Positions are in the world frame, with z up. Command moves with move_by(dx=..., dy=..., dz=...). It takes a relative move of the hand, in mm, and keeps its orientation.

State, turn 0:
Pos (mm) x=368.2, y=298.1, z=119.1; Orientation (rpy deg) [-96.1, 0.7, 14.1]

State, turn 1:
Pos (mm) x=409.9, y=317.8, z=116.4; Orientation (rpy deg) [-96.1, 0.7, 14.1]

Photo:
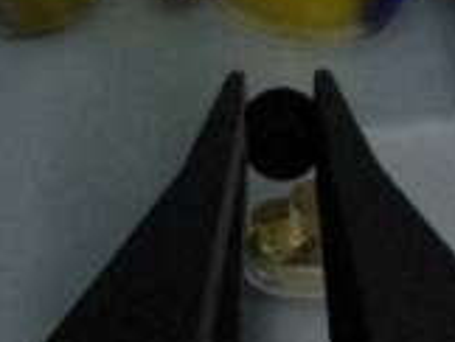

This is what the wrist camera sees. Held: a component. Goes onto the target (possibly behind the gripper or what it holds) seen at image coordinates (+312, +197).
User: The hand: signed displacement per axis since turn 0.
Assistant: x=41.7, y=19.7, z=-2.7
